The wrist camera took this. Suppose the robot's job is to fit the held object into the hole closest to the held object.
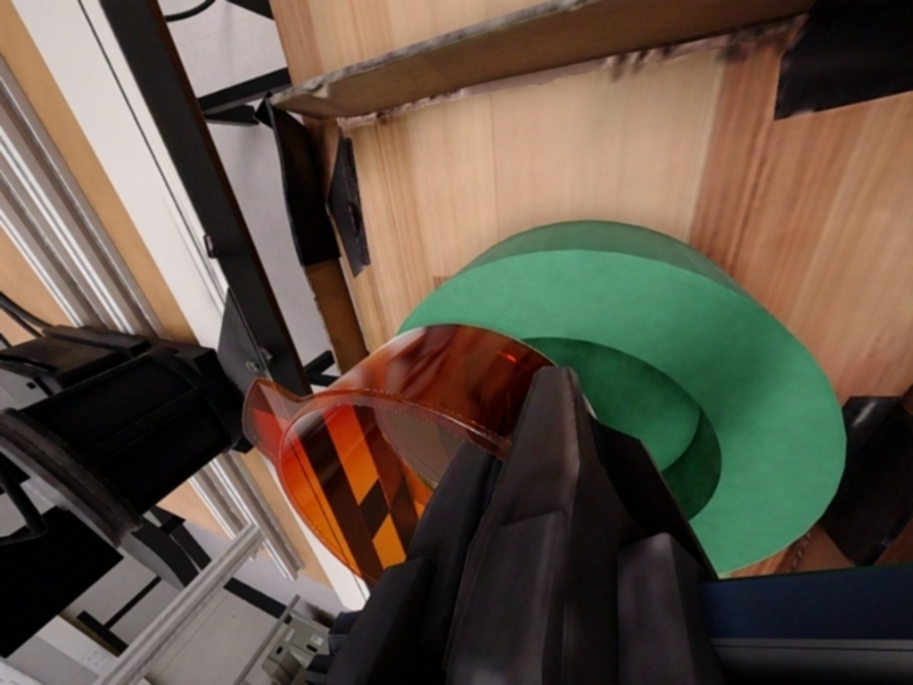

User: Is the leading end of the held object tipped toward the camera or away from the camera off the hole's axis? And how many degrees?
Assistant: 0°
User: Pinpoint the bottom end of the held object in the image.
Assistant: [472, 428]
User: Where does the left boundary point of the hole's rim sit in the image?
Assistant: [436, 408]
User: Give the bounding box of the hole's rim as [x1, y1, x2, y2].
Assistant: [436, 337, 721, 541]
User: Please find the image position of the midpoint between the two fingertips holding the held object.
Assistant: [557, 416]
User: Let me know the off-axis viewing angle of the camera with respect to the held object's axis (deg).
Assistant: 48°
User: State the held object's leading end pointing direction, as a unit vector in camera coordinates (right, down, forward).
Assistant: [0.36, -0.47, 0.81]
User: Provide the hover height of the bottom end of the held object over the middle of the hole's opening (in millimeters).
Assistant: 2.2 mm
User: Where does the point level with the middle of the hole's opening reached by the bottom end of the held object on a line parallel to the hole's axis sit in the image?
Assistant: [474, 424]
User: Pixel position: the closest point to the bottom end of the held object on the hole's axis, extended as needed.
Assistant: [555, 459]
